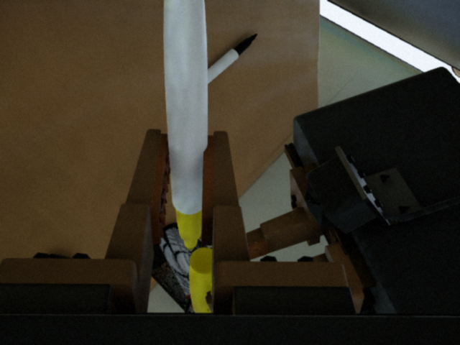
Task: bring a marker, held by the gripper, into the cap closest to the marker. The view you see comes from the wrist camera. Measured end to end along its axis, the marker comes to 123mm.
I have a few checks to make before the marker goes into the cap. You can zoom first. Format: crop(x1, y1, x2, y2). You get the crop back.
crop(130, 200, 230, 300)
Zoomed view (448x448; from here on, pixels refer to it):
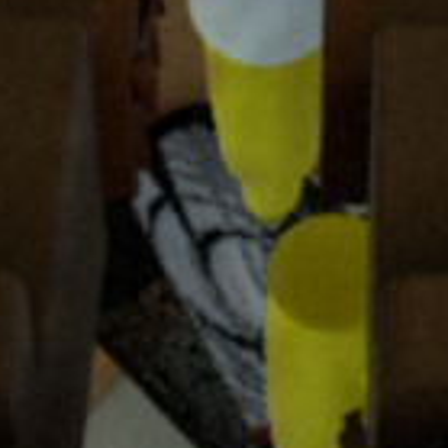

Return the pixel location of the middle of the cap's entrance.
(334, 272)

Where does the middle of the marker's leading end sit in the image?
(271, 224)

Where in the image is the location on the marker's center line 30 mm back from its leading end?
(267, 47)

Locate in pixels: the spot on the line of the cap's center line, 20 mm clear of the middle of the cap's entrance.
(337, 170)

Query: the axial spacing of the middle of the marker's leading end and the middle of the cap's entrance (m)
0.0160 m

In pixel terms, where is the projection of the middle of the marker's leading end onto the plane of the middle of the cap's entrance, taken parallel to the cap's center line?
(272, 303)

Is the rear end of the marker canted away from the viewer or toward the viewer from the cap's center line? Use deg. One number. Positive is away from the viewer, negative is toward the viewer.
0

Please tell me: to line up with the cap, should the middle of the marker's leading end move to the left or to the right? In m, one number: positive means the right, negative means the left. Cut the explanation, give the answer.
0.0060

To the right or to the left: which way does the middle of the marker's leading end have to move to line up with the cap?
right

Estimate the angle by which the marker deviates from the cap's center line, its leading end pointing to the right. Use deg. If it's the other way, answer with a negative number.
0

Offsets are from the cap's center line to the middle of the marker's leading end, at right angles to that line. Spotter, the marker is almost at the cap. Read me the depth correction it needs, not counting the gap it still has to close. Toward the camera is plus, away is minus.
-3.4 mm

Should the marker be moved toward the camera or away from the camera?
away from the camera
